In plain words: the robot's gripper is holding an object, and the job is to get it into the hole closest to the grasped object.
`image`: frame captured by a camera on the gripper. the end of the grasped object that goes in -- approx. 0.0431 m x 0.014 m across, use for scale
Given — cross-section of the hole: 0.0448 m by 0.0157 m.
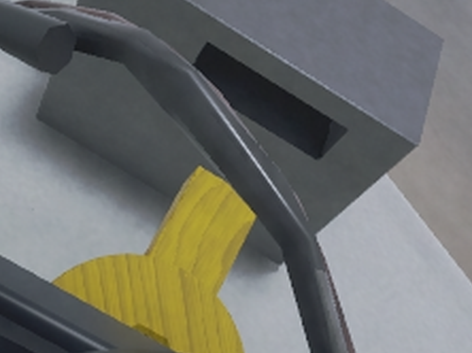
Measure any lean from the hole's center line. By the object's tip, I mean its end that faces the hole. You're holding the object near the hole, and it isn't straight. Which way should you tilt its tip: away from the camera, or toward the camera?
away

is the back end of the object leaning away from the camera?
yes

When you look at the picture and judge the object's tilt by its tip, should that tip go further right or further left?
The tip should go further left.

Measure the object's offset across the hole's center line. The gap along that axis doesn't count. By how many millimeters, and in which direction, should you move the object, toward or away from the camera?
2.3 mm toward the camera

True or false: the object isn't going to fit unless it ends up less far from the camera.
True
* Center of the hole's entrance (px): [264, 103]
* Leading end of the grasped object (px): [222, 193]
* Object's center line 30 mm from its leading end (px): [167, 297]
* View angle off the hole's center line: 42°
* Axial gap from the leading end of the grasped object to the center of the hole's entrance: 33.5 mm
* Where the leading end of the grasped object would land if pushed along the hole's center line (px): [260, 108]
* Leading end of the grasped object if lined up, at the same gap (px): [226, 188]
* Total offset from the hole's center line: 2.3 mm
